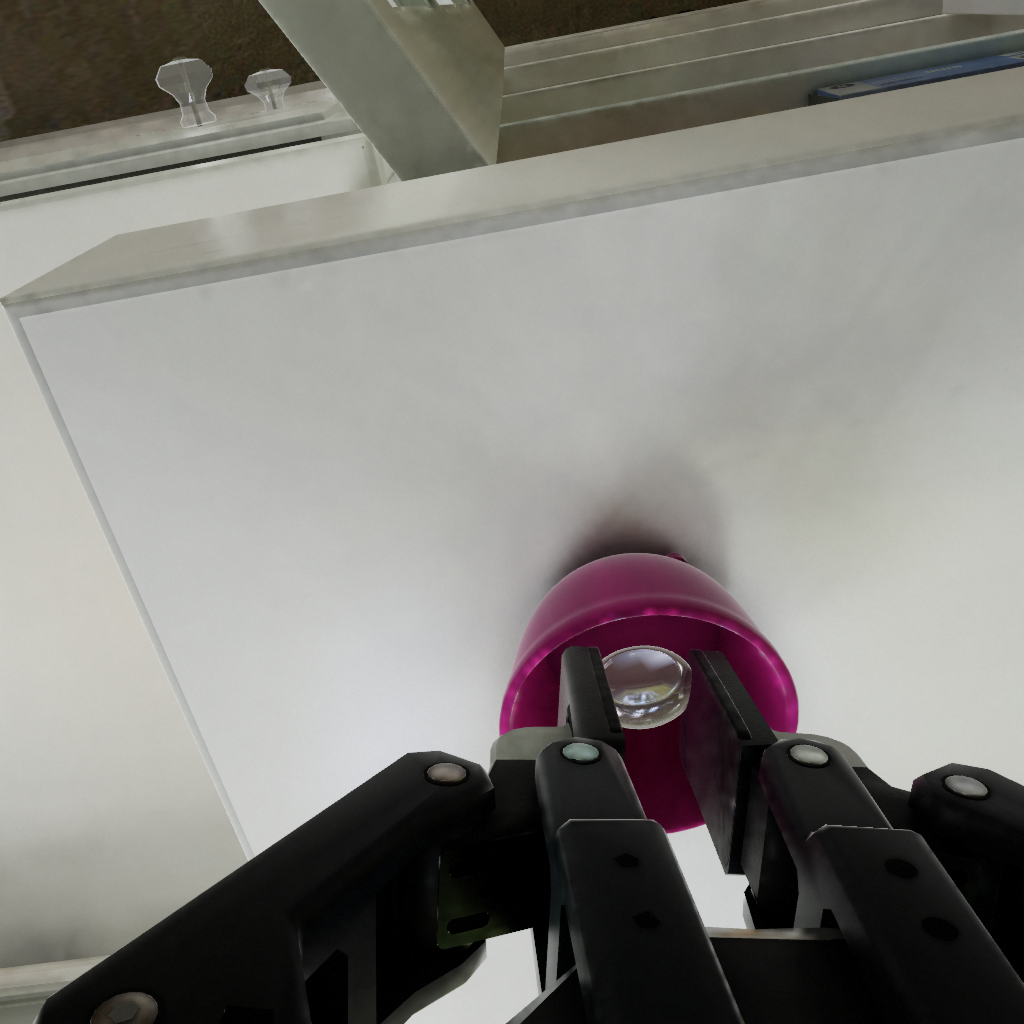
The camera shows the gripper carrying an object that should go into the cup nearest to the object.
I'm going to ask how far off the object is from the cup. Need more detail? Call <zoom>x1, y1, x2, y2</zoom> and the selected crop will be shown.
<zoom>270, 360, 890, 980</zoom>
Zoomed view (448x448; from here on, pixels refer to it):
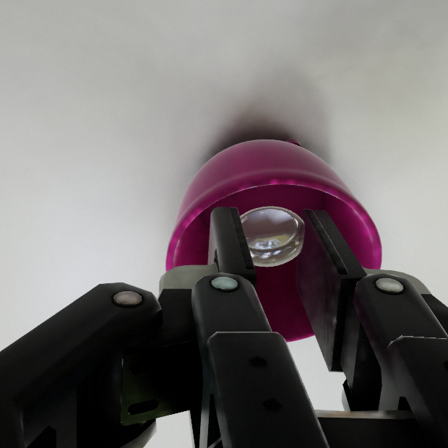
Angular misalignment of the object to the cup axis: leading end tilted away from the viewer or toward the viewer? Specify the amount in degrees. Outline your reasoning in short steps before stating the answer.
Leading end at [266, 228]
10 mm back along its center line: [271, 259]
If it were straight, that would be at [271, 255]
The difference has a component of 4.7 px away from the viewer
At about 3.21 px/mm, that's 4.7 / 3.21 = 1.5 mm
Its tail end leans asin(1.5 / 10) = 9° that way, so its leading end points toward the viewer
Answer: toward, 9 deg
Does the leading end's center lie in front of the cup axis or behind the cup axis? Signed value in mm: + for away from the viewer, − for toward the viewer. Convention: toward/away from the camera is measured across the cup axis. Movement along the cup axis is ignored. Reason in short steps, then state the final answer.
Leading end at [266, 228], cup at [273, 268]
Gap along the axis ≈ 4.2 mm
Pushed straight in, it lands at [264, 218]
Its miss has a component of 50.5 px toward the viewer
Scale that way ≈ 2.96 px/mm
Offset = 50.5 / 2.96 = 17.1 mm
Answer: -17.1
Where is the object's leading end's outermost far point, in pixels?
[271, 253]
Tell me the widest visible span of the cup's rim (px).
203 px
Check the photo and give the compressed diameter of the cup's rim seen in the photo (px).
153 px
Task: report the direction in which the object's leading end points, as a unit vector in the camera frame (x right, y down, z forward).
[-0.01, -0.60, 0.80]
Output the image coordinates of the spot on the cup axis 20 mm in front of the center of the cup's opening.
[284, 324]
